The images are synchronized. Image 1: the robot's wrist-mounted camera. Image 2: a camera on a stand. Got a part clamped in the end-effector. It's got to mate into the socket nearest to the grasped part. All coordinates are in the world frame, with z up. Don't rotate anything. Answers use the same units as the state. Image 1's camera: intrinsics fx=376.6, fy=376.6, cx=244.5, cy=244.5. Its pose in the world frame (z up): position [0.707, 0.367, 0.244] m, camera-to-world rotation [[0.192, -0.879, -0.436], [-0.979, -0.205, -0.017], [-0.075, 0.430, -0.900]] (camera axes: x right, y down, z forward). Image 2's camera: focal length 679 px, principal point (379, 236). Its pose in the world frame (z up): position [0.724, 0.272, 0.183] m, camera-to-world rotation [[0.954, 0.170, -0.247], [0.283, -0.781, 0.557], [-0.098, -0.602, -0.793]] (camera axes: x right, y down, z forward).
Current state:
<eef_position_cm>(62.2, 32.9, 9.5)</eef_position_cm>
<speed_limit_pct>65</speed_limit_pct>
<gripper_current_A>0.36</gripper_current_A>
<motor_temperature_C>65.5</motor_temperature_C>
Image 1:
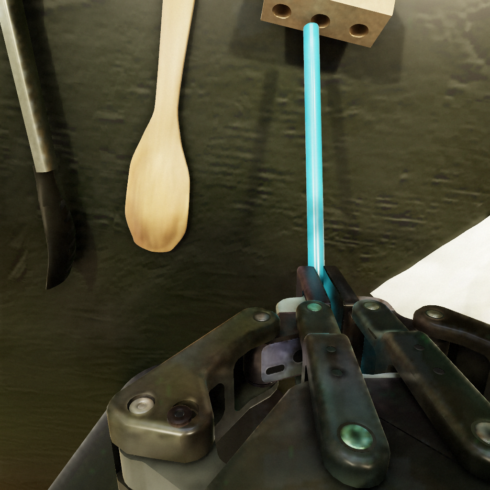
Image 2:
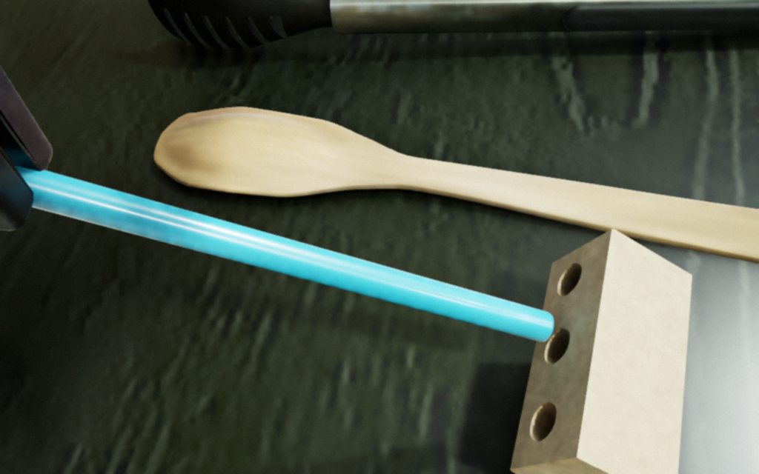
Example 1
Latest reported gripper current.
0.36 A

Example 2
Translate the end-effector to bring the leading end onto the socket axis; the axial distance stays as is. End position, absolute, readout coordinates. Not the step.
(62.2, 32.5, 9.6)

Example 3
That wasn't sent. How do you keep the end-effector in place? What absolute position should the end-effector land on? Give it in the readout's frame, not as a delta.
(62.2, 32.9, 9.5)
